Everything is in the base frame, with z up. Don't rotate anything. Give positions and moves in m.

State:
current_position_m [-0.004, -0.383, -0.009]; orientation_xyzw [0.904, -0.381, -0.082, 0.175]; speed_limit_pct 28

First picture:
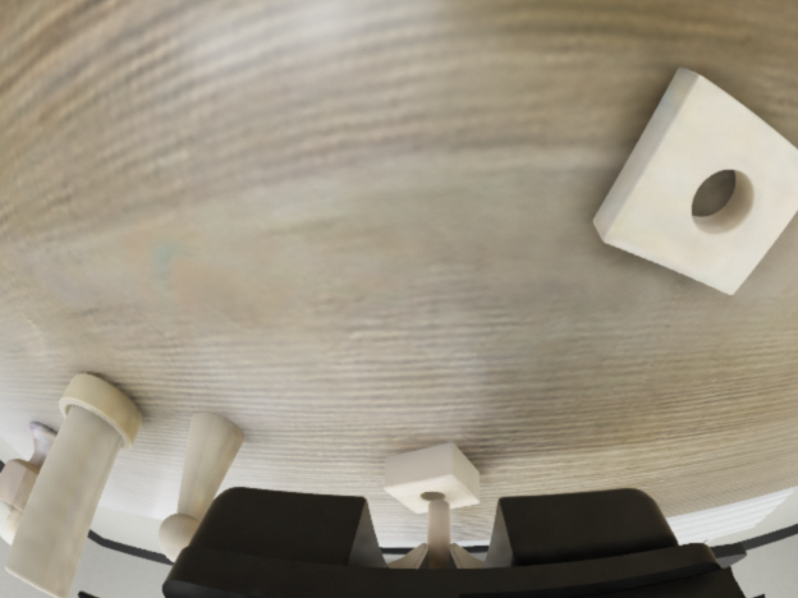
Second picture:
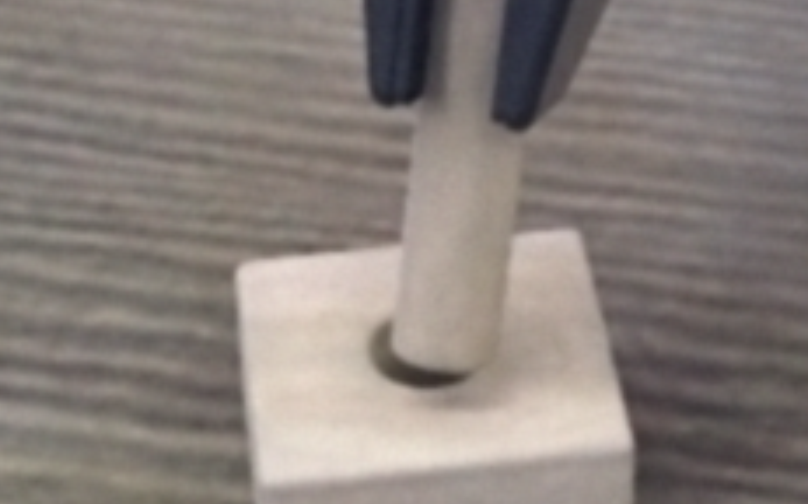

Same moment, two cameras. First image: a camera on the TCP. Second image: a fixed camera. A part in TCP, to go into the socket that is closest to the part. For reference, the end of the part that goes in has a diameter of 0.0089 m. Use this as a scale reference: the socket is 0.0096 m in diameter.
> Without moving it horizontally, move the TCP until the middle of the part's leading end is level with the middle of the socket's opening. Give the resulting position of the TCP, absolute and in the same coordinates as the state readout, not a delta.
[-0.004, -0.383, -0.011]

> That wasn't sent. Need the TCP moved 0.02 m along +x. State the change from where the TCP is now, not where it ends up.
[0.020, 0.000, 0.000]

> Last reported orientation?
[0.904, -0.381, -0.082, 0.175]
